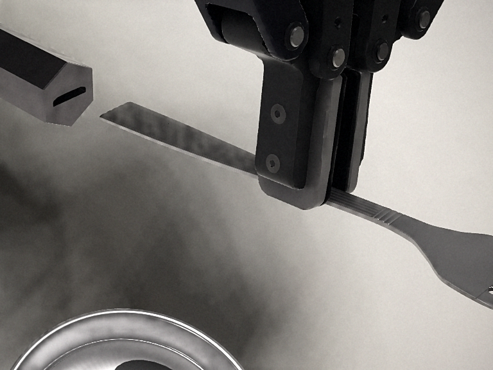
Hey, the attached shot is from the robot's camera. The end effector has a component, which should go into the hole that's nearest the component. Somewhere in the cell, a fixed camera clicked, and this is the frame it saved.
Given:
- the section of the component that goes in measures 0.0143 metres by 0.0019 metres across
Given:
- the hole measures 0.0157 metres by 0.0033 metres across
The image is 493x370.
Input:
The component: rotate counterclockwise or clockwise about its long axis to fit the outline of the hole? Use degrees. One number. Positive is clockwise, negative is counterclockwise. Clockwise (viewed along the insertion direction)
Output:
2.8
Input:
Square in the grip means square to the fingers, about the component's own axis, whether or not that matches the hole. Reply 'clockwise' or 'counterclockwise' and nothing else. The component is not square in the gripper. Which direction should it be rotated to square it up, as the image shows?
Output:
clockwise
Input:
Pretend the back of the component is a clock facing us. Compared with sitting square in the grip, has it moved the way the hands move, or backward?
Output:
It has moved backward, 14.1°.
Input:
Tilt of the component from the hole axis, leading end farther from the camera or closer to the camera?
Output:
farther
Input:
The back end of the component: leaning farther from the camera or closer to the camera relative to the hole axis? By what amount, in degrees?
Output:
closer, 9.3 degrees
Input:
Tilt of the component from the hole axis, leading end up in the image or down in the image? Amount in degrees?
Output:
down, 3.0 degrees
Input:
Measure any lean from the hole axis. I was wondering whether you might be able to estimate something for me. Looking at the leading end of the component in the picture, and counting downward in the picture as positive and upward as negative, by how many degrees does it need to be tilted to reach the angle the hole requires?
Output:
-3.0°
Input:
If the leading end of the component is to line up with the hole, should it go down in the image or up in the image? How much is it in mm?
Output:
down, 2.9 mm
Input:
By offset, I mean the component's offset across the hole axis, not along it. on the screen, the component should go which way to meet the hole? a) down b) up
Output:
a
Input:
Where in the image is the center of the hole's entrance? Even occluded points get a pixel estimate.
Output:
(69, 95)
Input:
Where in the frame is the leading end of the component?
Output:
(114, 109)
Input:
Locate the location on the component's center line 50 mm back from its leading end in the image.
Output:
(213, 151)
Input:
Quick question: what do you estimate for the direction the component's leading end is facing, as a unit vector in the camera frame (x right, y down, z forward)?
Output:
[-0.72, -0.31, 0.62]
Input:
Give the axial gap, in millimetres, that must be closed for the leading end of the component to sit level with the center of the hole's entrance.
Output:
21.3 mm
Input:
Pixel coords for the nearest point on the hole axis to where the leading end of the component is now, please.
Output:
(111, 117)
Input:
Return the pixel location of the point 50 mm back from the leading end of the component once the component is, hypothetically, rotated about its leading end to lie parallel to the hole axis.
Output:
(223, 165)
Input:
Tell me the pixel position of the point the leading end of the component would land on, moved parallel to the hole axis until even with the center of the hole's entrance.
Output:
(72, 87)
